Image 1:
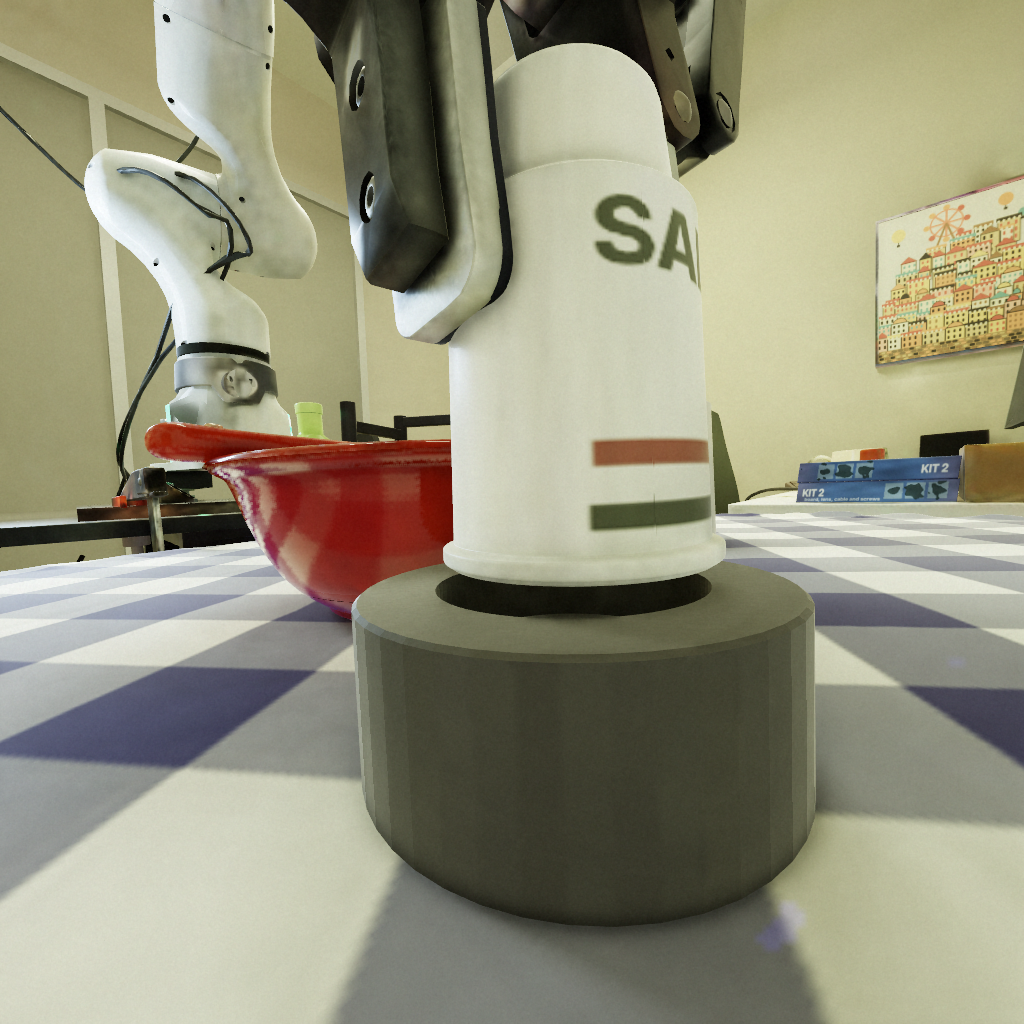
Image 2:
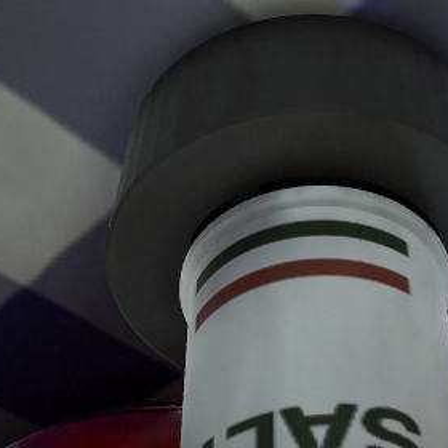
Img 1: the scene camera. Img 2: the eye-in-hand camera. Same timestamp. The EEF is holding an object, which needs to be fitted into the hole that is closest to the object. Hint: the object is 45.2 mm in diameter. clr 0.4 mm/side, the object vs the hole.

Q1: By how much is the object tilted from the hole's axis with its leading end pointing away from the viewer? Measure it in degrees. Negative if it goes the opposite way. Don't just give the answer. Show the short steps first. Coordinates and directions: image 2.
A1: If it were straight, the object would be seen about 46° from end-on
It's seen about 46° from end-on
Its back end leans 46 - 46 = 0°
Answer: 0
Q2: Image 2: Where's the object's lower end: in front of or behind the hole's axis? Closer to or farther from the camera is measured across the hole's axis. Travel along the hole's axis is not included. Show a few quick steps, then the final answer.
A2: Image 2: leading end at (317, 284), hole at (316, 277)
Image 1: leading end at (578, 557), hole at (568, 580)
Let g be the gap along the axis, d the offset away from image 2's camera, and s the offset to the right in image 2
s ≈ 0.1 mm
In image 2 it looks 1.2 mm out along the axis: 0.72 g + 0.7 d = 1.2
In image 1 it looks 3.7 mm out along the axis: 0.98 g + 0.15 d - 0.14 s = 3.7
Solving: g = 4.2 mm, d = -2.6 mm
Answer: In front
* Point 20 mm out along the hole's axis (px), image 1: (564, 465)
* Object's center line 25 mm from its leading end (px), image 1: (573, 408)
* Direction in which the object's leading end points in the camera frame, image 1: [0.04, 1.00, 0.07]
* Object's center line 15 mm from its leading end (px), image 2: (320, 353)
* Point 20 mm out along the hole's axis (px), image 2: (319, 368)
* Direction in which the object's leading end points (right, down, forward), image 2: [-0.07, -0.66, 0.75]
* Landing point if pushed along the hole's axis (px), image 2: (316, 266)
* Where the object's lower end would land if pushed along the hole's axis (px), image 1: (579, 582)
